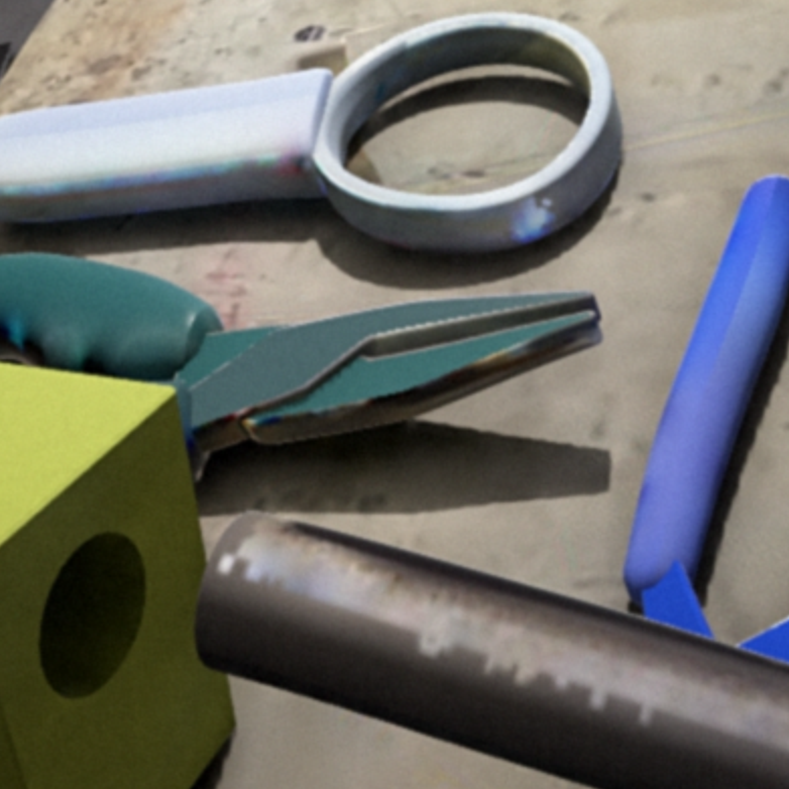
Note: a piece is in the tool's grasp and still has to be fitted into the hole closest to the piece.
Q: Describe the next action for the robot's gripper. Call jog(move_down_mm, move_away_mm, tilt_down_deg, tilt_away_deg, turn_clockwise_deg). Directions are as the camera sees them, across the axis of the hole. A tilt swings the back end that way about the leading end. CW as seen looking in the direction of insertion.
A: jog(6.2, 2.6, -4, -9, 0)
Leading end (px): (228, 588)
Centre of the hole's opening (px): (95, 615)
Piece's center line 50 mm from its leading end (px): (695, 722)
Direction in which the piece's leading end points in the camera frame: [-0.93, -0.23, 0.29]
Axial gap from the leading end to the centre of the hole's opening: 1.75 cm
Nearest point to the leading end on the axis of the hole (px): (226, 646)
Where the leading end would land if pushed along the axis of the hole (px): (96, 559)
